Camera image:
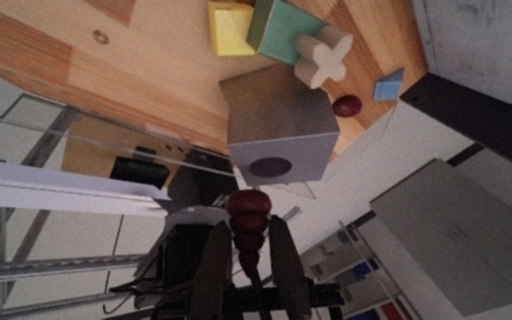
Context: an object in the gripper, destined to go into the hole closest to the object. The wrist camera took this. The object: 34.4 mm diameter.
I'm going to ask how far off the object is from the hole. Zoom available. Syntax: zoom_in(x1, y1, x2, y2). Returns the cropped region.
zoom_in(150, 140, 330, 320)
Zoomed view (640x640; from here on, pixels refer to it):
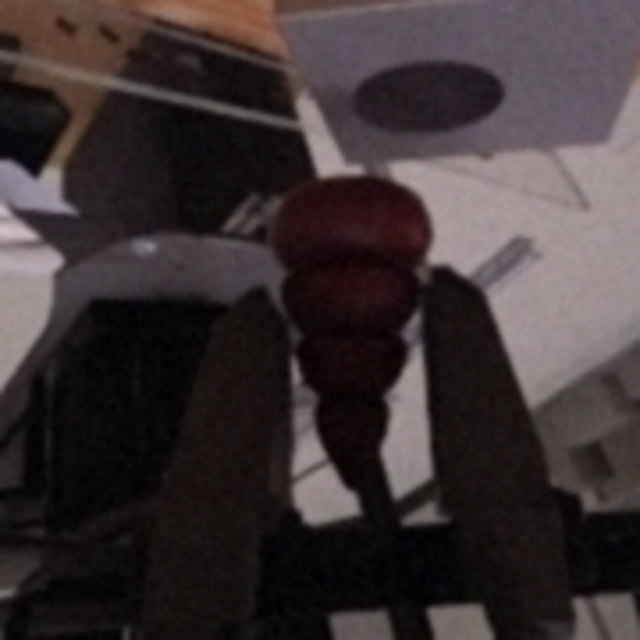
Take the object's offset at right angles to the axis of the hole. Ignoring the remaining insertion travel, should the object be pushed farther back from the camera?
Yes.
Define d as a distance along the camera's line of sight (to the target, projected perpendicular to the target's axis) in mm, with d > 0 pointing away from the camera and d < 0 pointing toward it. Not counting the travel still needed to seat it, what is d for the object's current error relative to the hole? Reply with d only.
-3.1
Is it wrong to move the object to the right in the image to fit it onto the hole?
No
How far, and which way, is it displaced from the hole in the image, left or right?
18.6 mm left
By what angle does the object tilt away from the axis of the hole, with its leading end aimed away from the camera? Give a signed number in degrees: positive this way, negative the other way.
+8.0
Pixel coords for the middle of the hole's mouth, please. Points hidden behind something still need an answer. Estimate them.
(427, 101)
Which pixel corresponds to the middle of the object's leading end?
(350, 203)
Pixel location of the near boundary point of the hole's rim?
(429, 61)
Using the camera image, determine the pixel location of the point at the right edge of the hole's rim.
(504, 97)
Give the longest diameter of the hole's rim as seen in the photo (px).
155
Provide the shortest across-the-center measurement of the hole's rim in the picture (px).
71
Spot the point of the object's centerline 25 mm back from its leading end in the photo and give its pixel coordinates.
(351, 321)
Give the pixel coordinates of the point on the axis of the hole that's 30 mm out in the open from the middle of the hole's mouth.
(437, 223)
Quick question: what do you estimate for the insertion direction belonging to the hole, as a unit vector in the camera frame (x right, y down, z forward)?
[-0.03, -0.86, 0.51]
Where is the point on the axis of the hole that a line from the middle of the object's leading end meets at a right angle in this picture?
(435, 204)
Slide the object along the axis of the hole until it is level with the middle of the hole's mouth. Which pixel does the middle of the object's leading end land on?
(349, 98)
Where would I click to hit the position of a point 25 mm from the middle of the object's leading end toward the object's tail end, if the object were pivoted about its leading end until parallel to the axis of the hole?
(352, 326)
